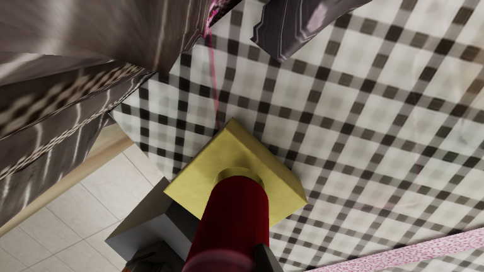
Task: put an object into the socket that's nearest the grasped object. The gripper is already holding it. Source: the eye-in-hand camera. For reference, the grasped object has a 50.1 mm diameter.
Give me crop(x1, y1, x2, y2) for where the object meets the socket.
crop(140, 102, 310, 272)
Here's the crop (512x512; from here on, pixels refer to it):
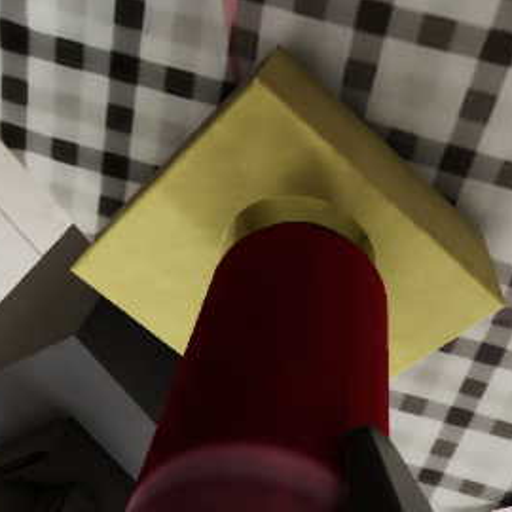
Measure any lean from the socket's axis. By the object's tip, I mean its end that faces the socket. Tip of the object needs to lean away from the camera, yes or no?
No
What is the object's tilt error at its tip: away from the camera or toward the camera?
The tip is off by 8.5° away from the camera.
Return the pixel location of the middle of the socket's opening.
(296, 263)
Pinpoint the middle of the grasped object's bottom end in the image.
(300, 289)
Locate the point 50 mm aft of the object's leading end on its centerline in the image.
(275, 432)
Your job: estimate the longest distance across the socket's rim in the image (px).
159 px
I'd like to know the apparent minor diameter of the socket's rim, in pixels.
128 px
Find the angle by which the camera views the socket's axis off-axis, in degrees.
39.3°
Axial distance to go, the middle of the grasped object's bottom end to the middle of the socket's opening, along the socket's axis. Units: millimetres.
13.8 mm
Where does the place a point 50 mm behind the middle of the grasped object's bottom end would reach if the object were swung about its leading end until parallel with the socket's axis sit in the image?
(269, 458)
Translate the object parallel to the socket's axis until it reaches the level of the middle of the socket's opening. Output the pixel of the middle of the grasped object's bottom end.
(305, 259)
